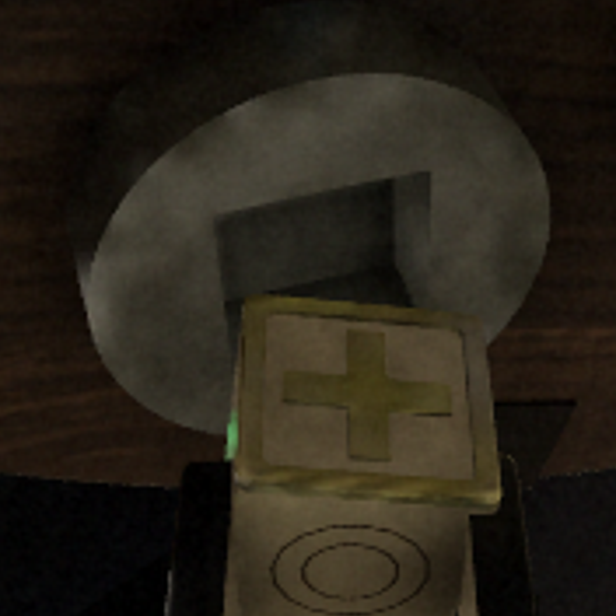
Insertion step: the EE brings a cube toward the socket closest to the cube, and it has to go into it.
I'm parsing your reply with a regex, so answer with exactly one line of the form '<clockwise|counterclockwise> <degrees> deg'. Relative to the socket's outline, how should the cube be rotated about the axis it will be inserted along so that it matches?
counterclockwise 9 deg

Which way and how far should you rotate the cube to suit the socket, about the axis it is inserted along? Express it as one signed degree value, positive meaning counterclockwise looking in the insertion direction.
+9°

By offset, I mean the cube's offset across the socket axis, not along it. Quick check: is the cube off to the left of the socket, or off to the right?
It's off to the left.

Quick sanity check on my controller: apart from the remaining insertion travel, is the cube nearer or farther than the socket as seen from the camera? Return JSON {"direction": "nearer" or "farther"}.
{"direction": "nearer"}

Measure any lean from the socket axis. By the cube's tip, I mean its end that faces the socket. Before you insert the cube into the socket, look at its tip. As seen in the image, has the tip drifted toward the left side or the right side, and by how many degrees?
The right side, 15 degrees

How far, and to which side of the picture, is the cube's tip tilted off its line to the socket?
15° to the right

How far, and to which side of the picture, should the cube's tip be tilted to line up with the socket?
15° to the left

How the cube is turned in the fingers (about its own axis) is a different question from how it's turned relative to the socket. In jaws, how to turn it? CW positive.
-8°
